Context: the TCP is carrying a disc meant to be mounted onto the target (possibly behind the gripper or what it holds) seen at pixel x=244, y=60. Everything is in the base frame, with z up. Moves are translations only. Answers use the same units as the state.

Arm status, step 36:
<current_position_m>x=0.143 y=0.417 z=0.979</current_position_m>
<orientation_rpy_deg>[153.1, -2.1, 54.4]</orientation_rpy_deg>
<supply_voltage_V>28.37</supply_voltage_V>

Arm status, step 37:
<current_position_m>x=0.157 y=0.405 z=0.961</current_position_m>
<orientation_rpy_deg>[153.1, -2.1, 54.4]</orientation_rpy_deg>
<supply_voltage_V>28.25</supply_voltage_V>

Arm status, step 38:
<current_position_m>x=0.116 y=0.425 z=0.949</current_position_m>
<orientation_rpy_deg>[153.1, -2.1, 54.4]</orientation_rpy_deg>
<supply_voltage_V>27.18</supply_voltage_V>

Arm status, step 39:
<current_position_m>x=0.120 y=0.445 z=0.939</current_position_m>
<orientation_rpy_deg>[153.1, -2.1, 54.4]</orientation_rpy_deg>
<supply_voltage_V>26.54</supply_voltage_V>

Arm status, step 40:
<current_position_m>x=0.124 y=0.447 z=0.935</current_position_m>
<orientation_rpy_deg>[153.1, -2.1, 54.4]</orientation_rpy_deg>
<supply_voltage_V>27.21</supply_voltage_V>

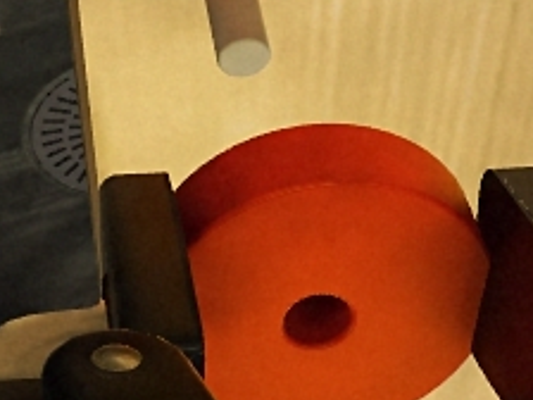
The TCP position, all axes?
x=0.124 y=0.447 z=0.935
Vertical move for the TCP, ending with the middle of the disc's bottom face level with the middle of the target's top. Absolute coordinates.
x=0.124 y=0.447 z=0.904
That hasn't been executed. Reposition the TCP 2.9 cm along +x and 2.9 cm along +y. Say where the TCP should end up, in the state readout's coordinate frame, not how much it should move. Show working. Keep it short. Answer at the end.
Now at x=0.124 y=0.447 z=0.935
Move by x=0.029 y=0.029 z=0.000
x: 0.124 + 0.029 = 0.153
y: 0.447 + 0.029 = 0.476
z: 0.935 + 0.000 = 0.935
Answer: x=0.153 y=0.476 z=0.935
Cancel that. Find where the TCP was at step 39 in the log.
x=0.120 y=0.445 z=0.939
